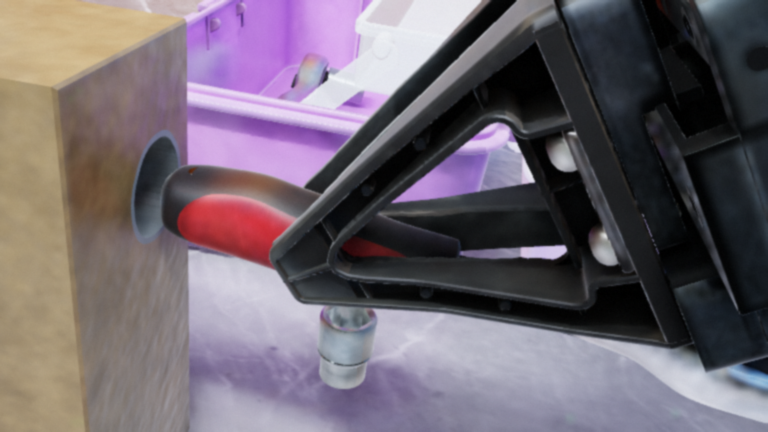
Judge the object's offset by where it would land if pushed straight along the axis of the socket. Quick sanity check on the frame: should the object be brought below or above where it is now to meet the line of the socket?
Above
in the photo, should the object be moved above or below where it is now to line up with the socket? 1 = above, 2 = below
1
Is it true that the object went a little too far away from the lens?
Yes
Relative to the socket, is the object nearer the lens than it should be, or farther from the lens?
Farther
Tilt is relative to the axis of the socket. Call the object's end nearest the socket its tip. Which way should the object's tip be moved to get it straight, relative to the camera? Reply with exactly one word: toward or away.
away
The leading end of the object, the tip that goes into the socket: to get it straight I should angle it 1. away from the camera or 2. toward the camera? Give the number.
1
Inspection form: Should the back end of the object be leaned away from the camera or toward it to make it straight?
The back end should be leaned 3° toward the camera.
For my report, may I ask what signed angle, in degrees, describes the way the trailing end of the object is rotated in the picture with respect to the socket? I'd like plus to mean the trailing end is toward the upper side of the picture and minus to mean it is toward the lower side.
-6°
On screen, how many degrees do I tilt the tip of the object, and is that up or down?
6°, down
